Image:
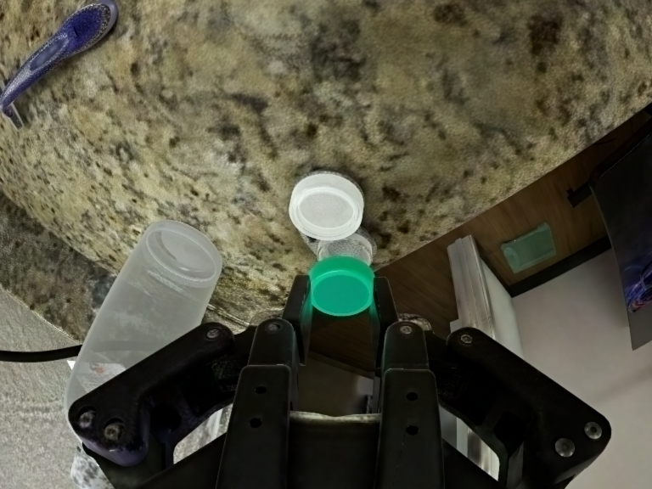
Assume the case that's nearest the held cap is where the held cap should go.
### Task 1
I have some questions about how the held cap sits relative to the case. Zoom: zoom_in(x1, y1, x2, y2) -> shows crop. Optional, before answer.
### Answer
zoom_in(280, 200, 390, 310)
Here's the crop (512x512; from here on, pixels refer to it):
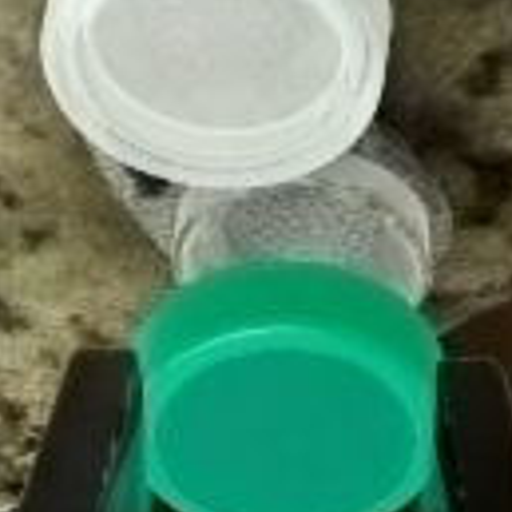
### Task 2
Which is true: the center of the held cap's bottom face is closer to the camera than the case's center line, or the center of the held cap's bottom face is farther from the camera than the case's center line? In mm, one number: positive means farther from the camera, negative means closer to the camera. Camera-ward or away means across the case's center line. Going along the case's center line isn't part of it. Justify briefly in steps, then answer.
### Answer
Leading end at (286, 381), case at (299, 273)
Gap along the axis ≈ 15.1 mm
Pushed straight on, it lands at (298, 263)
Its miss has a component of 10.1 px closer to the camera
Scale that way ≈ 5.94 px/mm
Offset = 10.1 / 5.94 = 1.7 mm
=> -1.7
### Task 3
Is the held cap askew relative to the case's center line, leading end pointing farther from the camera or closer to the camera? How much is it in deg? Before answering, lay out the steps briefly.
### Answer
If it were straight, the held cap would be seen about 56° from end-on
It's seen about 44° from end-on
Its back end leans 56 - 44 = 12° closer to the camera, so its leading end points farther from the camera
=> farther, 12°
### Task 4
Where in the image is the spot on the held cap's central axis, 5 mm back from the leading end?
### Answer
(285, 418)
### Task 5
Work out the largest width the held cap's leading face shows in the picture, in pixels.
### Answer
317 px
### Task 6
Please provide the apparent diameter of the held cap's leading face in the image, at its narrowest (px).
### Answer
228 px
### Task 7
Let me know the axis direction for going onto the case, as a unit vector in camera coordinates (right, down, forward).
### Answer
[0.11, -0.75, 0.66]
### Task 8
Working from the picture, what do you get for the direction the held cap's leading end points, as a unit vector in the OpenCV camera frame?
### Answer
[0.06, -0.59, 0.80]
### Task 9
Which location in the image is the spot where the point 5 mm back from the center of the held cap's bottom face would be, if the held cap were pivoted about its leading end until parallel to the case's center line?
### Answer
(282, 424)
